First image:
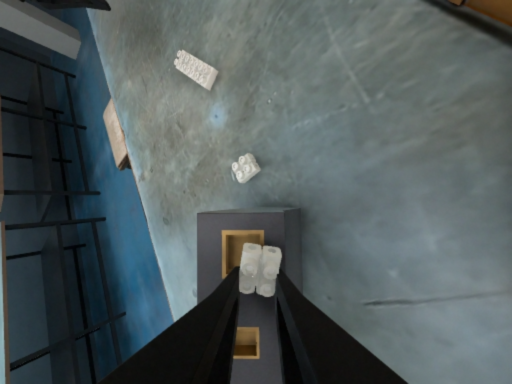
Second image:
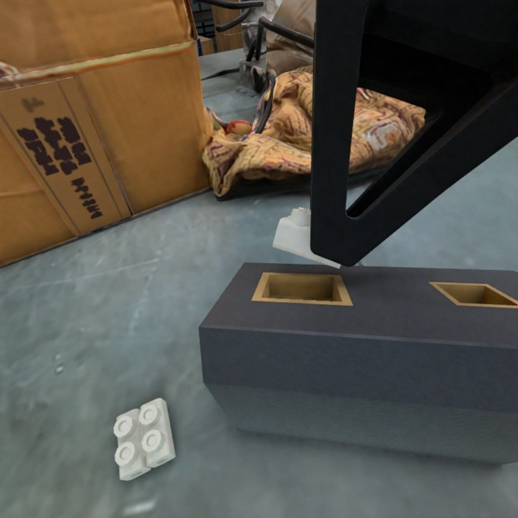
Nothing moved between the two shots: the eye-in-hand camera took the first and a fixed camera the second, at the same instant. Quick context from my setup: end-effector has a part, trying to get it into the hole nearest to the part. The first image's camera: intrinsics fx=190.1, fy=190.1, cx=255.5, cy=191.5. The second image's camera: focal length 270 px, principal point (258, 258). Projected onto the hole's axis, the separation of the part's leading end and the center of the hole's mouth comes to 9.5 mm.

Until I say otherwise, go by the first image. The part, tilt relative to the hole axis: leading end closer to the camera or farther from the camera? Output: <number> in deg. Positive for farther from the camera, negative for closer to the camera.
-15

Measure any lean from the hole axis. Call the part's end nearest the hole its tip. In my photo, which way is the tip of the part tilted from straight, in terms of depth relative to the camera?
Toward the camera

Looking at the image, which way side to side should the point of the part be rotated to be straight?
Right

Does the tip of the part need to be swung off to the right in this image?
Yes.

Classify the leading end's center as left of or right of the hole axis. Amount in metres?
right, 0.0104 m

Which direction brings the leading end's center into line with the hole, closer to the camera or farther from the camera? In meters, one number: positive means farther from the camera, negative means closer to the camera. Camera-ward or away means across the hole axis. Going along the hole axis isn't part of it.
-0.0004

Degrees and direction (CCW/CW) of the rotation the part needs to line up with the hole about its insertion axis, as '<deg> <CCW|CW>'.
10 CCW

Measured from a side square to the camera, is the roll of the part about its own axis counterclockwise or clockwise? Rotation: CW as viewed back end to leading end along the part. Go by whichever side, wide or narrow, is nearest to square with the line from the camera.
clockwise
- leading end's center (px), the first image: (258, 263)
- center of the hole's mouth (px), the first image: (243, 254)
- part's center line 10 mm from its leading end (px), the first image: (258, 274)
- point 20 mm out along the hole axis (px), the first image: (239, 265)
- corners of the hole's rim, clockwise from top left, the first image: (225, 234), (260, 234), (260, 274), (225, 274)
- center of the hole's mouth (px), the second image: (300, 286)
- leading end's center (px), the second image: (308, 252)
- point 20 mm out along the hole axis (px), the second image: (302, 229)
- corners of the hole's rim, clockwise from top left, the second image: (269, 274), (334, 277), (342, 301), (261, 297)
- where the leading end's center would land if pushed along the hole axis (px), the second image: (307, 276)
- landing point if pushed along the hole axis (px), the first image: (259, 258)
